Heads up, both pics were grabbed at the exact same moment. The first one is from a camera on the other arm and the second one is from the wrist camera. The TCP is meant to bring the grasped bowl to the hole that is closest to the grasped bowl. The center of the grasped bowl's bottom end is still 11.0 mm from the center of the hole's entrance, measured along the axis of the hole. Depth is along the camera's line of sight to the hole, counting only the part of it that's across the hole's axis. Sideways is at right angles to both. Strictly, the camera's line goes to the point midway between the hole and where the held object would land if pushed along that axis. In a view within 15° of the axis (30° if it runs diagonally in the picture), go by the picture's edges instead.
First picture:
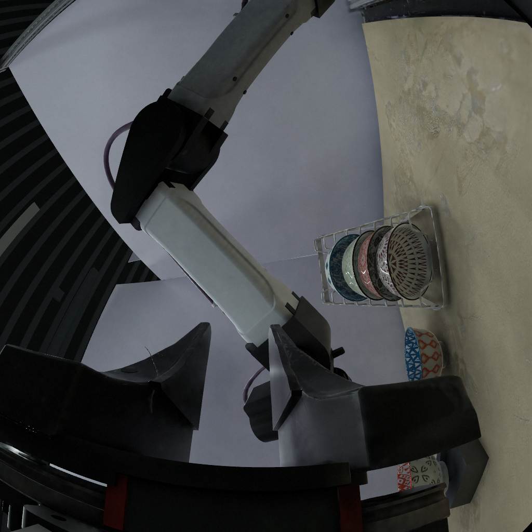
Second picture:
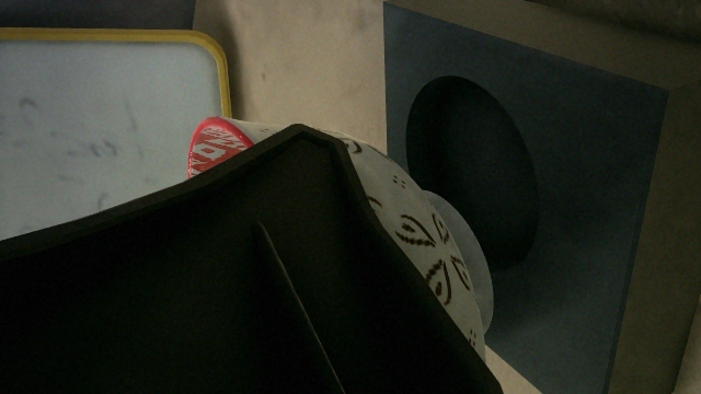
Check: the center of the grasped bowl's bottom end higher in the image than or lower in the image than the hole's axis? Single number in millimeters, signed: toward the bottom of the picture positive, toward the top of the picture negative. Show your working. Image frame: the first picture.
Leading end at (443, 476), hole at (446, 464)
Gap along the axis ≈ 11.0 mm
Pushed straight in, it lands at (451, 474)
Its miss has a component of 11.3 px toward the bottom of the picture
Scale that way ≈ 0.64 px/mm
Offset = 11.3 / 0.64 = 17.7 mm
Answer: 17.7
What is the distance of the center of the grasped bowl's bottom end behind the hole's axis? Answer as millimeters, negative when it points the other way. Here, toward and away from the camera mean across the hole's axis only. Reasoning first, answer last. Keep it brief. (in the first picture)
The first picture: leading end at (443, 476), hole at (446, 464)
The second picture: leading end at (441, 265), hole at (464, 176)
Let g be the gap along the axis, d the offset away from the first picture's camera, and s the offset downward in the first picture
s ≈ 17.6 mm
In the first picture it looks 4.7 mm out along the axis: 0.95 g + 0.3 d - 0.01 s = 4.7
In the second picture it looks 23.2 mm across the axis (down is positive): -0.95 d + 0.3 s = 23.2
Solving: g = 11.1 mm, d = -18.9 mm
Answer: -18.9
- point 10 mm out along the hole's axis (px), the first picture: (439, 466)
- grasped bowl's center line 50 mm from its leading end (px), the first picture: (409, 484)
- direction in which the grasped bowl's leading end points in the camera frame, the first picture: [0.95, -0.16, -0.26]
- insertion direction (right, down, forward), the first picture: [0.96, -0.15, -0.25]
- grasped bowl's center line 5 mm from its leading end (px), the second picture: (428, 270)
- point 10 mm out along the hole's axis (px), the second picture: (437, 186)
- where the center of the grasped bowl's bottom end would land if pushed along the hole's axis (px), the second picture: (469, 253)
